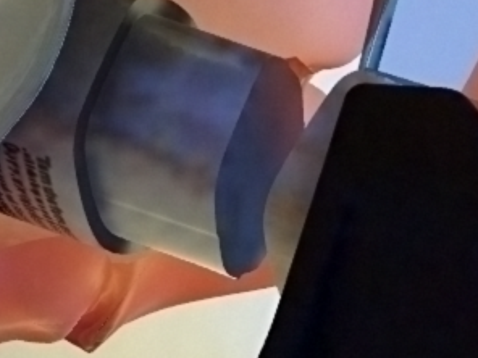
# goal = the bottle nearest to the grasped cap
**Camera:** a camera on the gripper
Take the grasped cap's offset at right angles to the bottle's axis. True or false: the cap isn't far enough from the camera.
False

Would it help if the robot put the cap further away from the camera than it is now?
No

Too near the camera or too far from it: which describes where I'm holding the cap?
Too far from it.

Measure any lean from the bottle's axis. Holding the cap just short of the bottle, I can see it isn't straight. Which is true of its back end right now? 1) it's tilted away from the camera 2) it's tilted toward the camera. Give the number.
2

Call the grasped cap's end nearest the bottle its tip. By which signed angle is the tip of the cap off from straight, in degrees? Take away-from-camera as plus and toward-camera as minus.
+17°

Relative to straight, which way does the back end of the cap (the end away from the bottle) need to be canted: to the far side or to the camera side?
Far side

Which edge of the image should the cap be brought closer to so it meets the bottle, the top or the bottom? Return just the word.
top

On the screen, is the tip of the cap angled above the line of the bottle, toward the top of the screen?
Yes

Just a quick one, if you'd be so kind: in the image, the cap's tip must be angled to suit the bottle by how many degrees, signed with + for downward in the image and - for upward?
+6°
